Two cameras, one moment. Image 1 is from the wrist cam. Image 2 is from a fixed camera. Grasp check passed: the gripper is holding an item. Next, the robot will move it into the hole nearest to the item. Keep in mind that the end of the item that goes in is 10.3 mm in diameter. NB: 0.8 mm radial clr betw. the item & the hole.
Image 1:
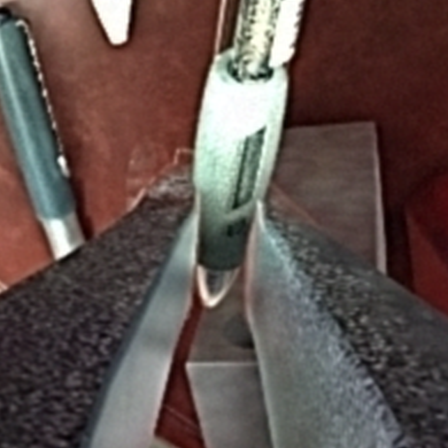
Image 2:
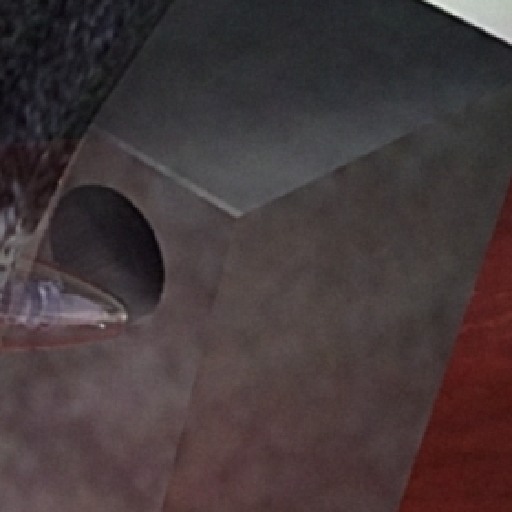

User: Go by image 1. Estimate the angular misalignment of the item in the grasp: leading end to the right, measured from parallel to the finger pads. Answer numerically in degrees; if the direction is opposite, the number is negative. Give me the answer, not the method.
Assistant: -1

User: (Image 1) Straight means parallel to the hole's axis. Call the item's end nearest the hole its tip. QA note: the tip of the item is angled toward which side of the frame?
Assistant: Left

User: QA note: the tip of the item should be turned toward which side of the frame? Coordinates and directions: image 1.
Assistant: Right

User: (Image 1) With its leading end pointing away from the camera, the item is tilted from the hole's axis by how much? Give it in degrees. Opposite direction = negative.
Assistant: +25
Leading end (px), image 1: x=208, y=302
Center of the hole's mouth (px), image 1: x=255, y=327
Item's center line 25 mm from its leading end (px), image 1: x=223, y=217
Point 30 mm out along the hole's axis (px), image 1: x=229, y=183
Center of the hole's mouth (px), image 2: x=105, y=255
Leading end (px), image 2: x=116, y=318
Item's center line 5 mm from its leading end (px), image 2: x=66, y=309
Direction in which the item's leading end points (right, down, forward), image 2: [0.84, 0.10, 0.53]
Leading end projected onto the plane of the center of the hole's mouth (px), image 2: x=176, y=288
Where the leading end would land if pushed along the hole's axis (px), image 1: x=215, y=332
